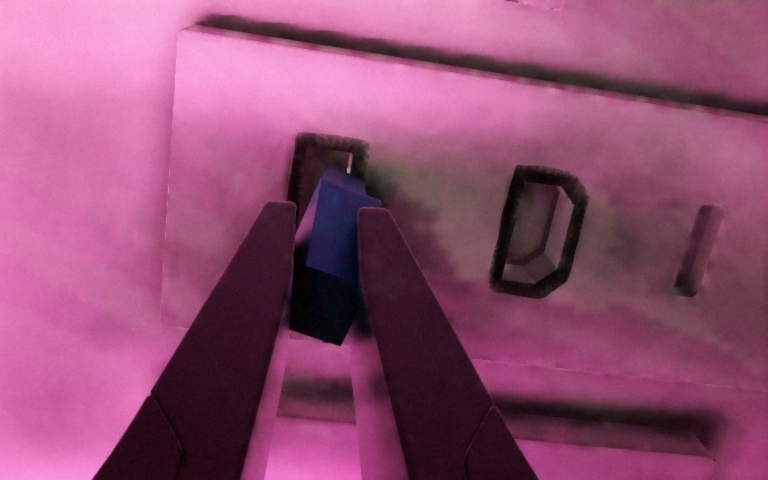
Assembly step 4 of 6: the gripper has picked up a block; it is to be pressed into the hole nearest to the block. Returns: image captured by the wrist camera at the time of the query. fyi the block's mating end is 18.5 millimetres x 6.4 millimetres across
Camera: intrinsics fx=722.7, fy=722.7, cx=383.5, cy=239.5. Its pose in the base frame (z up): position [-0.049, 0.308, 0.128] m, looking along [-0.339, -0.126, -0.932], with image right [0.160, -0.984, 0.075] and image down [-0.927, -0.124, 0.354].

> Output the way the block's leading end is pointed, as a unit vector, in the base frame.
[0.10, 0.02, -1.00]
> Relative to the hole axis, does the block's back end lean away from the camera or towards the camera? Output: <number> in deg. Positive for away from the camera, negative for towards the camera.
6
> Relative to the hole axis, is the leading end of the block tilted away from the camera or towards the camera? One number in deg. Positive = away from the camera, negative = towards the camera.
-6
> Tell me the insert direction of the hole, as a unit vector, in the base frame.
[0.00, 0.00, -1.00]
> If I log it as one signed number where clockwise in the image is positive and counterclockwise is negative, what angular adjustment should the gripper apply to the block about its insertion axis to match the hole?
-15°
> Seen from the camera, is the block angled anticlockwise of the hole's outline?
No
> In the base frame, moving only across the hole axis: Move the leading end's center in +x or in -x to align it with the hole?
+x
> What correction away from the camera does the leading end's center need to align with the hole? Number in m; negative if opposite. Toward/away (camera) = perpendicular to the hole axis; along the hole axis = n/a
-0.0018
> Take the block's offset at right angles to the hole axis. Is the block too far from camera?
Yes
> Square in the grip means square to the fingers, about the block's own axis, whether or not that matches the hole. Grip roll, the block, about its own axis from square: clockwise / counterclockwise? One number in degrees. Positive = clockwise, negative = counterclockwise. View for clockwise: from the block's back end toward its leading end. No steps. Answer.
19
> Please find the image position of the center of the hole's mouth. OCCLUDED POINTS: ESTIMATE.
[322, 206]
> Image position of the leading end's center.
[323, 221]
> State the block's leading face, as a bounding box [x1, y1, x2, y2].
[283, 164, 364, 273]
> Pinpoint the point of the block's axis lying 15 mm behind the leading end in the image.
[323, 264]
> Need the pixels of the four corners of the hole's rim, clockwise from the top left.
[306, 145], [353, 152], [337, 264], [292, 258]
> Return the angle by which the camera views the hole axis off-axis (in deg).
18
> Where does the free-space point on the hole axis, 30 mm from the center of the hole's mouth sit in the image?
[320, 281]
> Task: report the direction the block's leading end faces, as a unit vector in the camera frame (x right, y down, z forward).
[-0.08, -0.44, 0.89]
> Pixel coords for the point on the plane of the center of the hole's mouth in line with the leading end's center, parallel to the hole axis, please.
[323, 217]
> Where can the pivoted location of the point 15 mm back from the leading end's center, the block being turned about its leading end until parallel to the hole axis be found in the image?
[322, 255]
